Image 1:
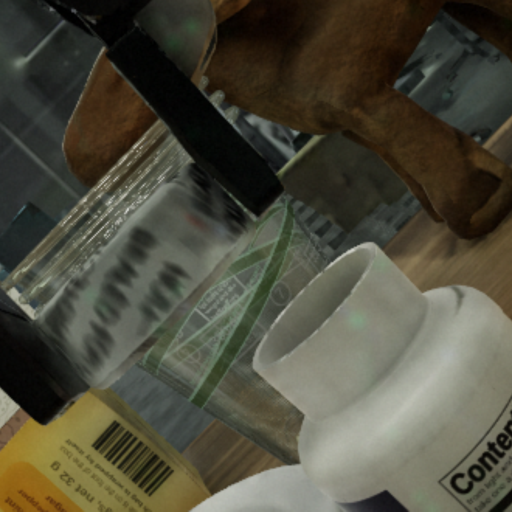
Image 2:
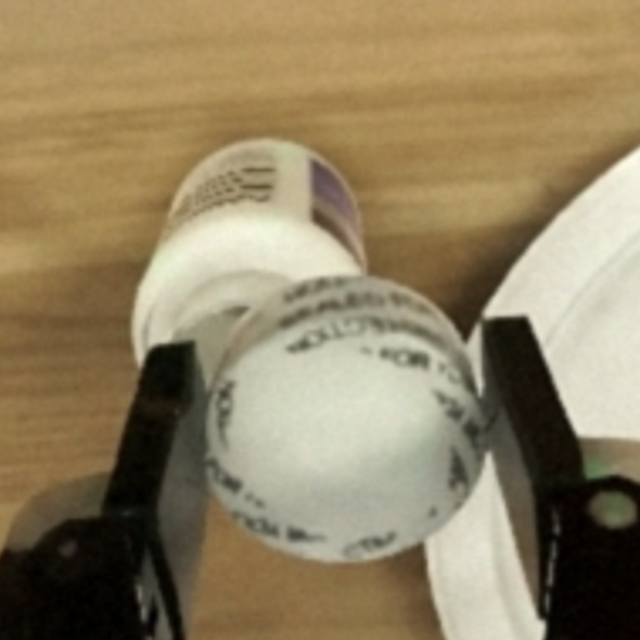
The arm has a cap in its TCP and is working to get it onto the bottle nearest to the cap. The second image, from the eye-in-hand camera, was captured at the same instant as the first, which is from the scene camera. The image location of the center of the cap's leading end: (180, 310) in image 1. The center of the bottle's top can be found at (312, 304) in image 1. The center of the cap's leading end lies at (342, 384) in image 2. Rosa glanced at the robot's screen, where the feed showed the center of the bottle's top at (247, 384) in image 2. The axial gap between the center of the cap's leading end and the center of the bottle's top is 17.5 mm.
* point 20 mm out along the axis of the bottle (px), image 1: (233, 227)
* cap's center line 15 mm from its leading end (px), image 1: (117, 248)
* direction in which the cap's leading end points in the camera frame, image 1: [0.71, 0.70, 0.03]
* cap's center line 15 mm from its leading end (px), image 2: (345, 444)
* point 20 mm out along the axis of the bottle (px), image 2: (240, 446)
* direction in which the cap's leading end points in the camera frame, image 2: [0.00, -0.33, 0.94]
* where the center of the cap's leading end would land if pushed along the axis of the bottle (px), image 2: (338, 335)
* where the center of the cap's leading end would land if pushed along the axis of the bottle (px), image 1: (253, 379)

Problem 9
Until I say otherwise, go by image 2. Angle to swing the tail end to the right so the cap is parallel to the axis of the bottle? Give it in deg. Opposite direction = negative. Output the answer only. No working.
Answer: 0

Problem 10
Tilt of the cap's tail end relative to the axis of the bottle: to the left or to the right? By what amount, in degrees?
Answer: 0°

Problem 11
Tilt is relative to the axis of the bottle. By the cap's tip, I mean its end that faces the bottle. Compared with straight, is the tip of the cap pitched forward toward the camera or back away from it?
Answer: The tip is pitched forward toward the camera.

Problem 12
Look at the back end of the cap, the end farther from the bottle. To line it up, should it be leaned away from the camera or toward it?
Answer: Toward it

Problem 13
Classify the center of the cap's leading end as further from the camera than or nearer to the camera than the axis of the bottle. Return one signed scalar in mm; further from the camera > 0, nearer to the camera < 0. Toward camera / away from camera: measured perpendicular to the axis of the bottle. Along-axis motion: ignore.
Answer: -9.3

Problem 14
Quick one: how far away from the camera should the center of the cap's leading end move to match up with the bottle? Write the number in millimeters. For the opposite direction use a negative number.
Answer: 9.3
